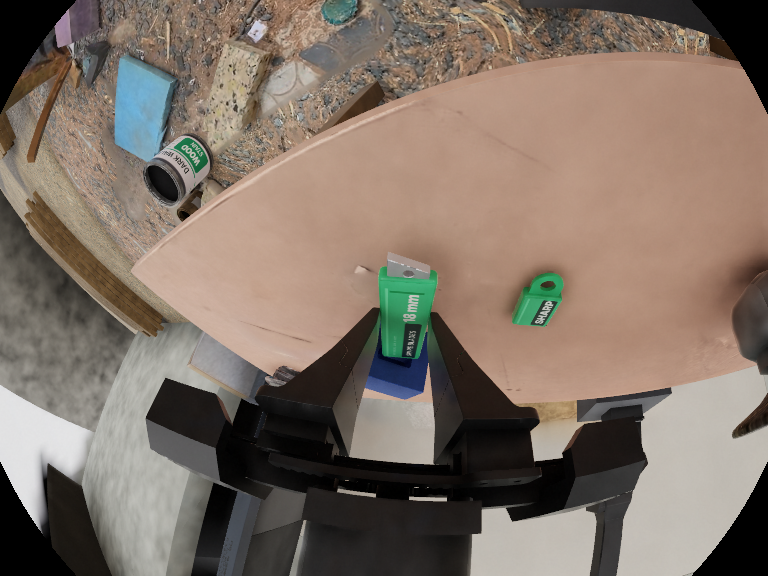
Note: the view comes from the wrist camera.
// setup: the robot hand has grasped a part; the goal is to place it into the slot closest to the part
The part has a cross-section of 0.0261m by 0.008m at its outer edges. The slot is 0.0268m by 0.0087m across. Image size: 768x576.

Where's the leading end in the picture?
(401, 353)

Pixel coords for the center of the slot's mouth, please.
(395, 358)

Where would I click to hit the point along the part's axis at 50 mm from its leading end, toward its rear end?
(404, 319)

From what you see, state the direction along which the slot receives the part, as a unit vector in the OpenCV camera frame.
[-0.33, 0.49, 0.81]

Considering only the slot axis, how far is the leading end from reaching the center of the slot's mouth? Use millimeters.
11 mm

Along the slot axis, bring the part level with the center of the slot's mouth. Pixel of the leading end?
(395, 357)

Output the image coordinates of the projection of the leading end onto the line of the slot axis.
(400, 353)

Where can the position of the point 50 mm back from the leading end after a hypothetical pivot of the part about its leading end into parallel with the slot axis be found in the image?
(434, 326)

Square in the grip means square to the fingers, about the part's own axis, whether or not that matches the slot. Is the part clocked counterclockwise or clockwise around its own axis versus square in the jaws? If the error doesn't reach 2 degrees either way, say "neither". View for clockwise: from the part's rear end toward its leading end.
neither

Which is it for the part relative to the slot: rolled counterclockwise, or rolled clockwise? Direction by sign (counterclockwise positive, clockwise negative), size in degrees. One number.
6

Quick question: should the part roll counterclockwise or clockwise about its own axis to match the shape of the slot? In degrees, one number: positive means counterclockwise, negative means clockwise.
-6

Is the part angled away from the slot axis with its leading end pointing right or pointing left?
right

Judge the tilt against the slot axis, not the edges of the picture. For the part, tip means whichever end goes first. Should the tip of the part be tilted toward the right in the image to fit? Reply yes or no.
no

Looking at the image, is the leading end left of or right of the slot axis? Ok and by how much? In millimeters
0 mm

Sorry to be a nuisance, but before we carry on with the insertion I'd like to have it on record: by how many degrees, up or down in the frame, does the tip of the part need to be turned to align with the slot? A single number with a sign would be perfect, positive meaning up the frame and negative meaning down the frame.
+3°

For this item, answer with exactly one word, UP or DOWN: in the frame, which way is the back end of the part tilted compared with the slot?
UP

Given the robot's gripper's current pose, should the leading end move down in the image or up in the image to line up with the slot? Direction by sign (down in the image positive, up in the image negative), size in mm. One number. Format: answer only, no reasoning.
0
